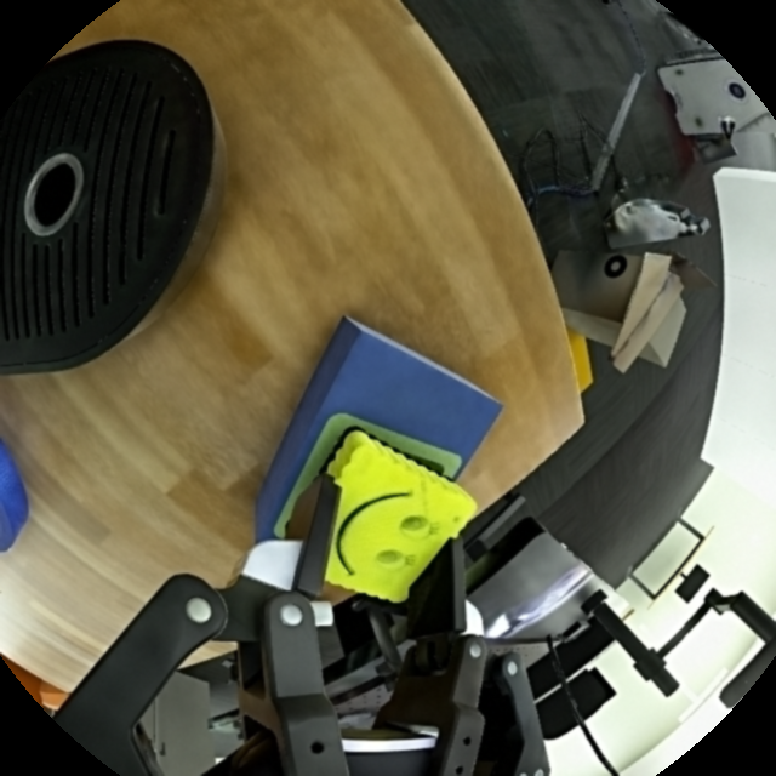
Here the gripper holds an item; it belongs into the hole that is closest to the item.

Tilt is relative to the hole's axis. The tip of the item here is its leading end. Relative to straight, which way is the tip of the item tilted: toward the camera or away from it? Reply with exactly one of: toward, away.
away

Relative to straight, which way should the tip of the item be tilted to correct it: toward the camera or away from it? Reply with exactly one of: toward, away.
toward

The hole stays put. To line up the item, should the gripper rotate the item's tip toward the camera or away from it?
Rotate the tip 13° toward the camera.

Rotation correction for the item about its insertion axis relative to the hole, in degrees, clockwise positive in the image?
-7

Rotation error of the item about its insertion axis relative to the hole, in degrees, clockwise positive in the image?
+7

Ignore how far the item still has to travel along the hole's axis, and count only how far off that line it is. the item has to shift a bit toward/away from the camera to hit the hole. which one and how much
away, 5.0 mm
